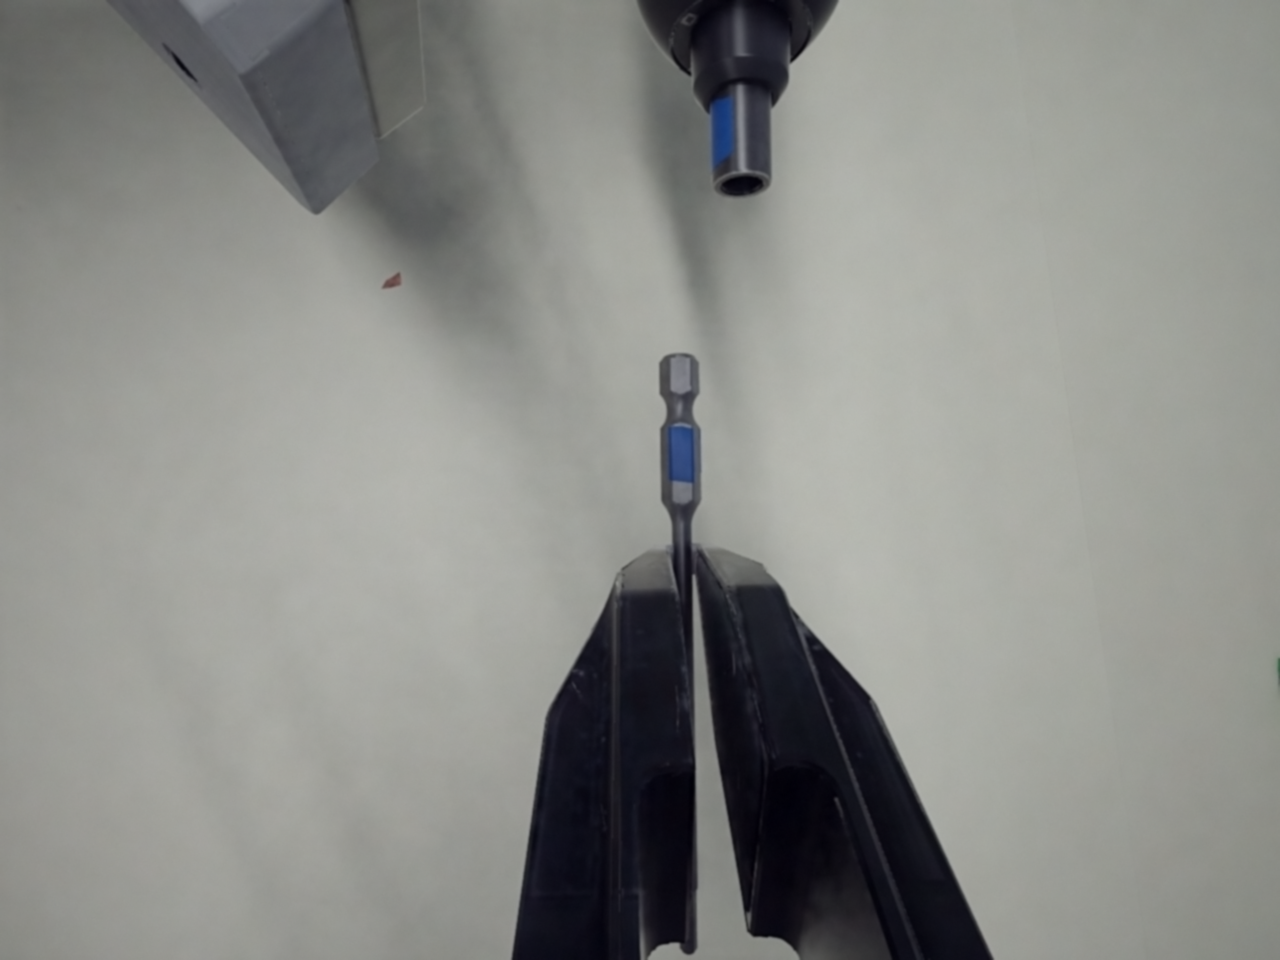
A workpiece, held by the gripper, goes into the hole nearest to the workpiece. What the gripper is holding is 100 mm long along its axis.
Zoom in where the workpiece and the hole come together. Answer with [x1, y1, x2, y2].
[440, 40, 960, 560]
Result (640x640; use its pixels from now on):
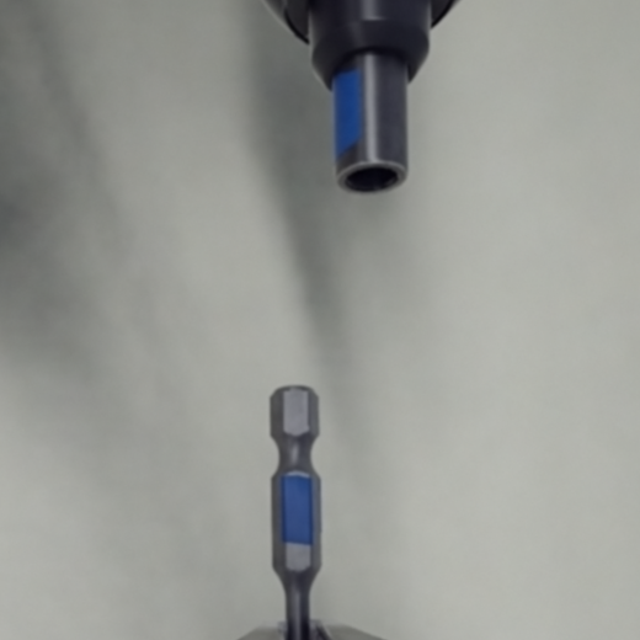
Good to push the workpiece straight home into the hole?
Not yet. Tilt the workpiece's back end 4° farther from the camera, pivoting on its leading end. Shift the workpiece 11.3 mm right and 0.9 mm closer to the camera. Then guide it straight in.
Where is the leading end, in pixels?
[293, 389]
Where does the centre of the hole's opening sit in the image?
[371, 179]
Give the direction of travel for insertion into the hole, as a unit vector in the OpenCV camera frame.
[-0.02, -1.00, -0.02]
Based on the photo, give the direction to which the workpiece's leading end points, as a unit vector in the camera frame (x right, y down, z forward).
[-0.01, -1.00, 0.06]
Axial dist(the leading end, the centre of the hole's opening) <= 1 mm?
No
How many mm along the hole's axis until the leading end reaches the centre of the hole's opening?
28.5 mm
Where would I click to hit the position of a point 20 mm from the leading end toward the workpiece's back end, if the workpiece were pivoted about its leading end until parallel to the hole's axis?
[296, 529]
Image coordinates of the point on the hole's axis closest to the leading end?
[374, 385]
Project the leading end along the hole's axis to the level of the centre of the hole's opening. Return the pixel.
[290, 188]
